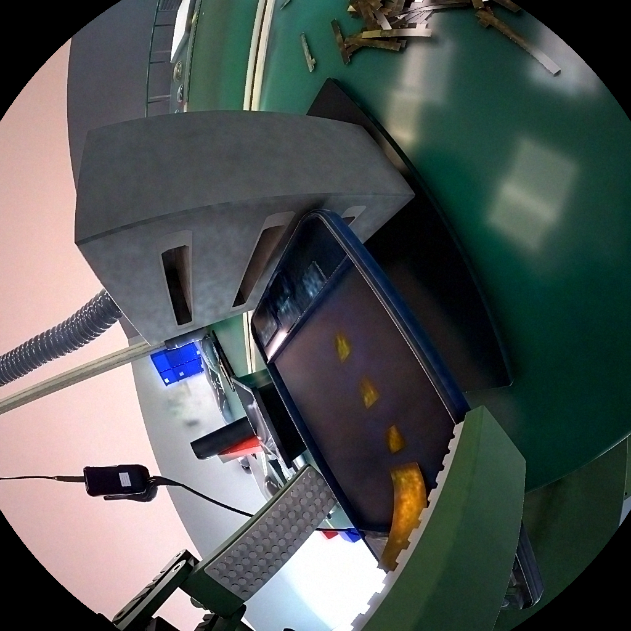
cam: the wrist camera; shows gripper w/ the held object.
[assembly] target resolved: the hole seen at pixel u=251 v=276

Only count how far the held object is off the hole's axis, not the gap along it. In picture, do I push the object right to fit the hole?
No

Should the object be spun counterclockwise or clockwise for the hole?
Counterclockwise

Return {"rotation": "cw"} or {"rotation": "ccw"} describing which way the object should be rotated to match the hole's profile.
{"rotation": "ccw"}

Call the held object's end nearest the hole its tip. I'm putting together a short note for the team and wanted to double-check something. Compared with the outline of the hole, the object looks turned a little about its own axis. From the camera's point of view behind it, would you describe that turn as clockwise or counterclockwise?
Clockwise

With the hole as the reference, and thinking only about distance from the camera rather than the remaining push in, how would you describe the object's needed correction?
Further from the camera

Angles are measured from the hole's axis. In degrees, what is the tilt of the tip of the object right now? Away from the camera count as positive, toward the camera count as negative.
+14°

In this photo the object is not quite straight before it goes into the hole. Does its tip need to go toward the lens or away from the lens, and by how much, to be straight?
Toward the lens, 14°
